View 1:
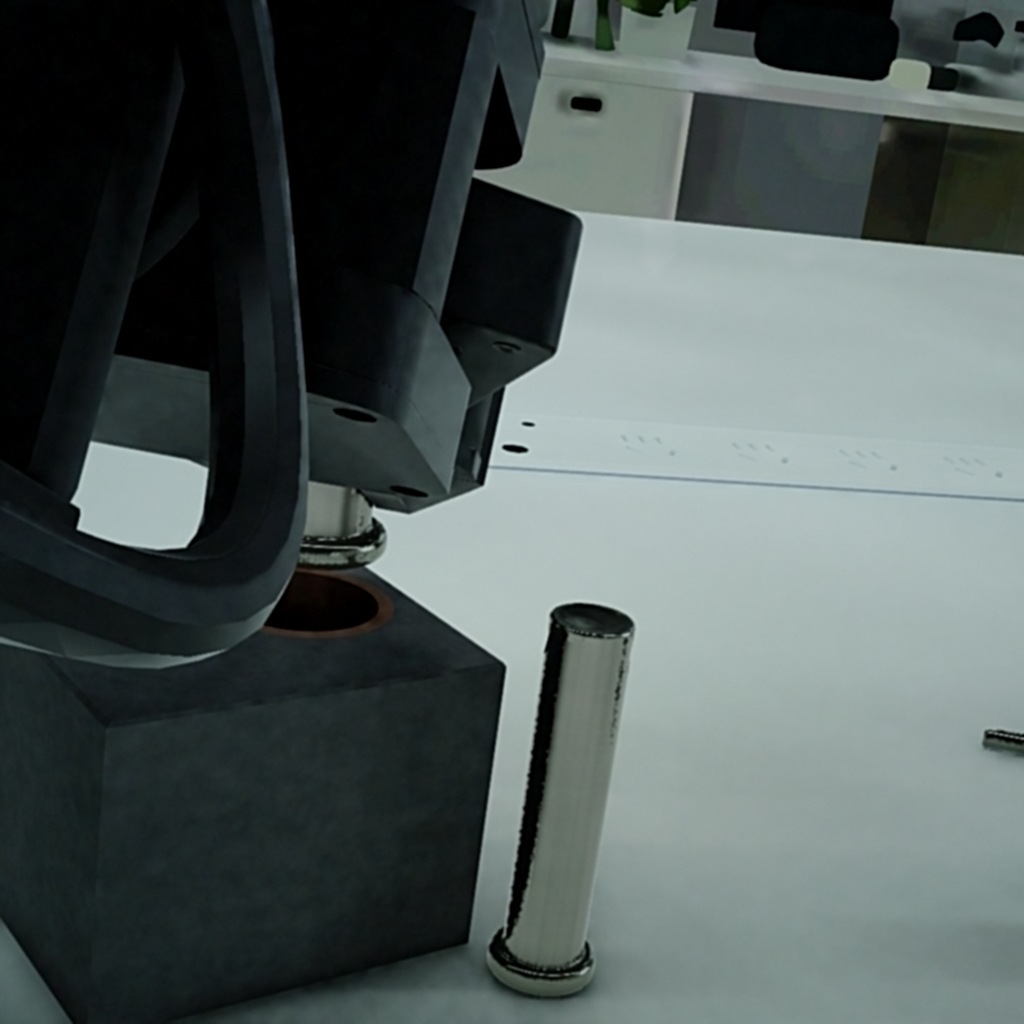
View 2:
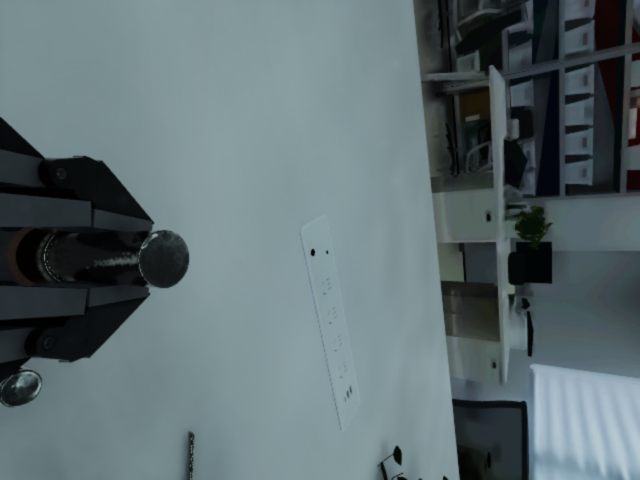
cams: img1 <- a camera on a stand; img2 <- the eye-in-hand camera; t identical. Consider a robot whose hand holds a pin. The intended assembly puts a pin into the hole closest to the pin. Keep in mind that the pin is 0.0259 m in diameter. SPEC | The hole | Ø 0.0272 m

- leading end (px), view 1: (309, 546)
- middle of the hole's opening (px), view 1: (298, 600)
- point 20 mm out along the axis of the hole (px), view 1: (309, 488)
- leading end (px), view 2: (70, 256)
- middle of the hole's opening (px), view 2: (54, 255)
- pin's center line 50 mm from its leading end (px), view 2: (139, 258)
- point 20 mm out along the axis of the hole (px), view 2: (77, 255)
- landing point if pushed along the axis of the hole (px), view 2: (60, 256)
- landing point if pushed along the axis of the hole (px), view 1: (304, 596)
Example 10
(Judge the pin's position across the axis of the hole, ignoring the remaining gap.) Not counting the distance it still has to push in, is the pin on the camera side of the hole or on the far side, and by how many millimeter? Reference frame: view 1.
On the far side, 2.0 mm.
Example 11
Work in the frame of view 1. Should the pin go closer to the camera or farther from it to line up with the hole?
Closer
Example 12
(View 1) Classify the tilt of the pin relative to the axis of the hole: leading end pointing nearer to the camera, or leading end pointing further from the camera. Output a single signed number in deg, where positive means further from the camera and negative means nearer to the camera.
0
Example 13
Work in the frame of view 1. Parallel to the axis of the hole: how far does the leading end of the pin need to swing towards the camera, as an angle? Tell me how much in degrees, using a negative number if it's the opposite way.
0
